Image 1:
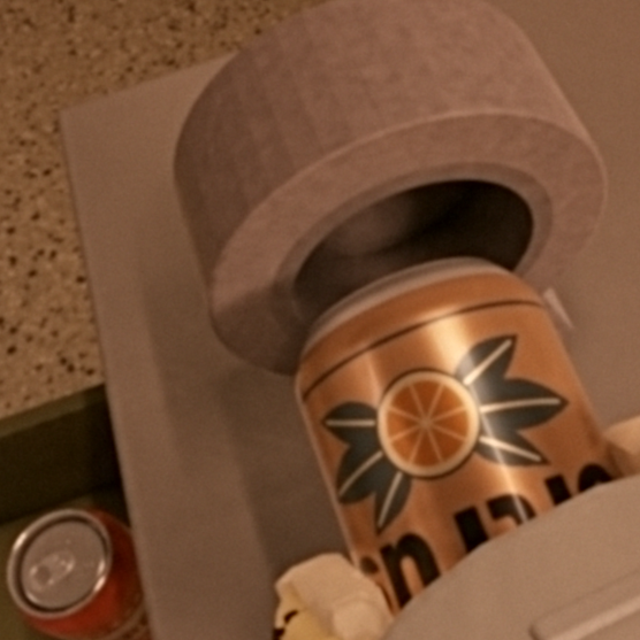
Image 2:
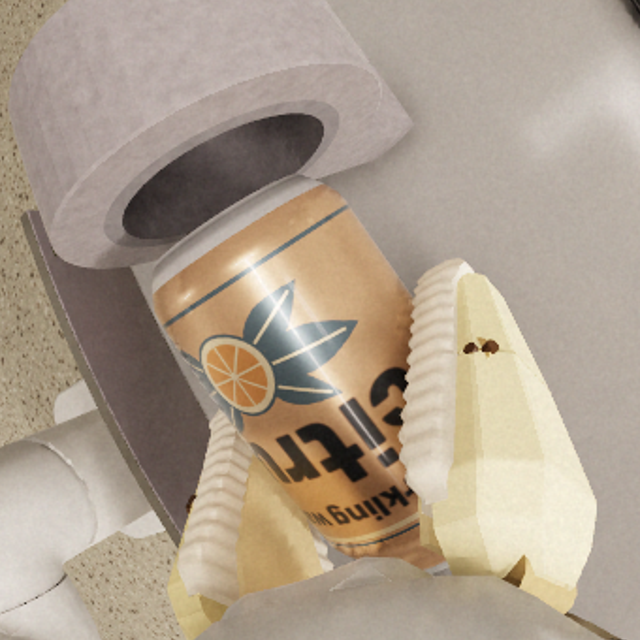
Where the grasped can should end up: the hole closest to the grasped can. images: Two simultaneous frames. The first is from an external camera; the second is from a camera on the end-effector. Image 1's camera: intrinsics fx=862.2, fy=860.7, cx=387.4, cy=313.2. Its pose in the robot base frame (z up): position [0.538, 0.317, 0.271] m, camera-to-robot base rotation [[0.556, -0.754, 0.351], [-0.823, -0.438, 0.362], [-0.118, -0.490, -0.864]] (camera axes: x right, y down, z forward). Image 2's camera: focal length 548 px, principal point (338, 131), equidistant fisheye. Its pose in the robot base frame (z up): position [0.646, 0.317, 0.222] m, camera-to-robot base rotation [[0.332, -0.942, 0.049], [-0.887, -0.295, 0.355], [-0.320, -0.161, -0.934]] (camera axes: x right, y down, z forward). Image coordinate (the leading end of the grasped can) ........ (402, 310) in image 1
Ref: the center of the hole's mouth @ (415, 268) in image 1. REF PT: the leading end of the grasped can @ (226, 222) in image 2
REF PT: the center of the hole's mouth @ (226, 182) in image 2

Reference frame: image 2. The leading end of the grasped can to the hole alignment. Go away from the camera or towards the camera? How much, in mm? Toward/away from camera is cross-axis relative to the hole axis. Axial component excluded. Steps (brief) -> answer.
Image 2: leading end at (226, 222), hole at (226, 182)
Image 1: leading end at (402, 310), hole at (415, 268)
Let g be the gap along the axis, d the offset away from image 2's camera, and s the offset to the right in image 2
s ≈ -5.4 mm
In image 2 it looks 10.3 mm out along the axis: 0.94 g + 0.33 d + 0.01 s = 10.3
In image 1 it looks -7.1 mm across the axis (right is positive): -0.54 d + 0.84 s = -7.1
Solving: g = 9.3 mm, d = 4.7 mm
Answer: 4.7 mm towards
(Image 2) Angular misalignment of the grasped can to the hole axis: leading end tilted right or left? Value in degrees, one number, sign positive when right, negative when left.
-5
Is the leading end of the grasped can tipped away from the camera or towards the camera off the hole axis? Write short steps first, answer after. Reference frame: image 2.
If it were straight, the grasped can would be seen about 74° from end-on
It's seen about 83° from end-on
Its tail end leans 83 - 74 = 9° away from the camera, so its leading end points towards the camera
Answer: towards
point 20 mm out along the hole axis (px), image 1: (442, 331)
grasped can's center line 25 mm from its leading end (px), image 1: (439, 399)
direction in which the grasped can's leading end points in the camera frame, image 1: [-0.35, -0.87, 0.34]
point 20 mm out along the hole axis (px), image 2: (258, 241)
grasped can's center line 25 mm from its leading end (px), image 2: (274, 293)
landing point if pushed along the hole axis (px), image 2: (212, 195)
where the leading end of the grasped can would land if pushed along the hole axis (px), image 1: (391, 281)
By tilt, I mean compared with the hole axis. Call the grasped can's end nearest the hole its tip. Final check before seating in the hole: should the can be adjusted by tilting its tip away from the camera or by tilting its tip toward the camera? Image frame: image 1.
It should be adjusted by tilting its tip 10° away from the camera.
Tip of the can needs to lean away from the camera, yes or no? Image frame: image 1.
Yes
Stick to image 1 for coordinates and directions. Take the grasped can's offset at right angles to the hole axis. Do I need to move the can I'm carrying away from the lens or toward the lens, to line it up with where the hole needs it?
I need to move it toward the lens.
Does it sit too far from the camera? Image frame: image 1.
Yes.
